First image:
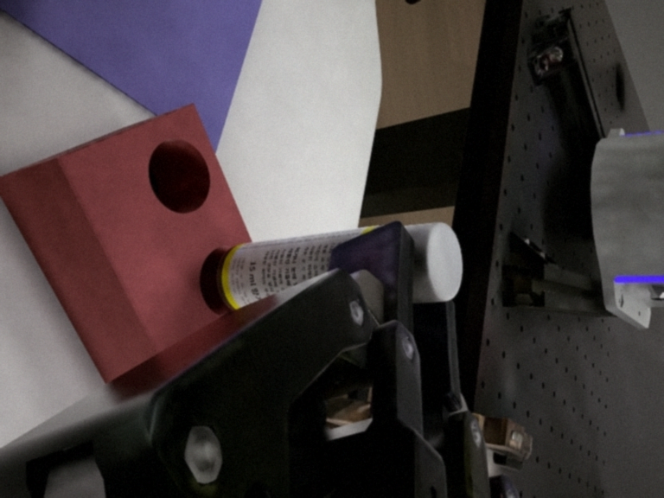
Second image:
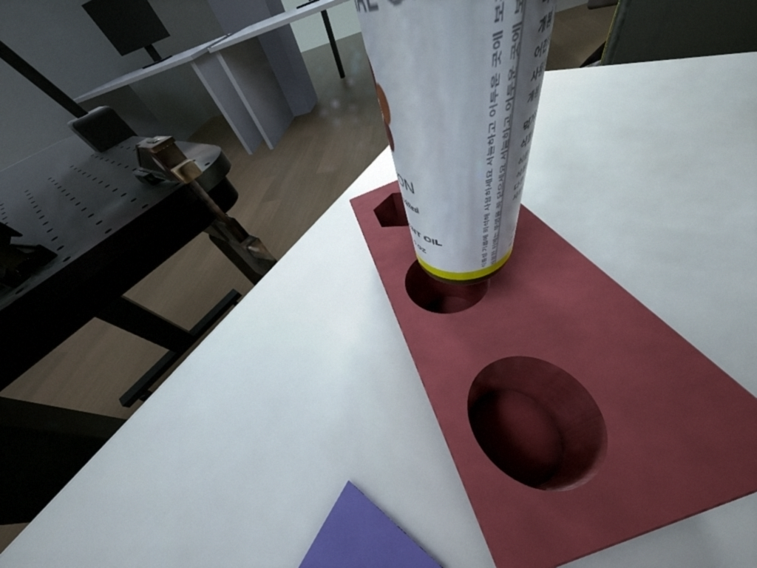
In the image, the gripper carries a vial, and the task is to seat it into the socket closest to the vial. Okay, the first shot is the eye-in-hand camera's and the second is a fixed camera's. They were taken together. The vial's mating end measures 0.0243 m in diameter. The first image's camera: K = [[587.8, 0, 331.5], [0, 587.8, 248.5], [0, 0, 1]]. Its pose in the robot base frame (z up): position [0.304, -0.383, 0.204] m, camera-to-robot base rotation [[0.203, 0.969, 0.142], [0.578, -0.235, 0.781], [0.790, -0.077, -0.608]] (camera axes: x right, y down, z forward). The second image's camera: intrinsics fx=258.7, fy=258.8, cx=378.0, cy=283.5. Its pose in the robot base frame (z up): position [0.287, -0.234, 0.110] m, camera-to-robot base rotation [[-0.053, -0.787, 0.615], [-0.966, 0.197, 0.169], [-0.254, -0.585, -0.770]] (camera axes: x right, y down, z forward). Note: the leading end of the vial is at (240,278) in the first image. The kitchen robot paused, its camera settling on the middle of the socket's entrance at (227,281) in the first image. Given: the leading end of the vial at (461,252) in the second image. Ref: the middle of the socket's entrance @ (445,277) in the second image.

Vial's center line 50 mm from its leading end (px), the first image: (360,270)
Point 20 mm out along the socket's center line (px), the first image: (267,278)
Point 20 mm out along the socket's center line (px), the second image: (441,230)
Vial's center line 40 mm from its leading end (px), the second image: (458,74)
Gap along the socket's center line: 12.0 mm
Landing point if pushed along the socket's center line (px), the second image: (461,278)
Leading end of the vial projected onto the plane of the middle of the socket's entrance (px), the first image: (217,280)
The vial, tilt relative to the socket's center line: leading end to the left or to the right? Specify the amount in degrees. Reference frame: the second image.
0 deg
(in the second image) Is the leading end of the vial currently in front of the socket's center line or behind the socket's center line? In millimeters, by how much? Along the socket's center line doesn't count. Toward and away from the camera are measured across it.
In front, 0.7 mm
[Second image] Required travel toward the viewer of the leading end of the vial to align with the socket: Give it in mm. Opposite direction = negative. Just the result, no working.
-0.7
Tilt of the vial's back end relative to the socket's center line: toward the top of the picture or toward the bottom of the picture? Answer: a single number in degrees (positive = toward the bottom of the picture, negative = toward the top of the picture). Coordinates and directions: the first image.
0
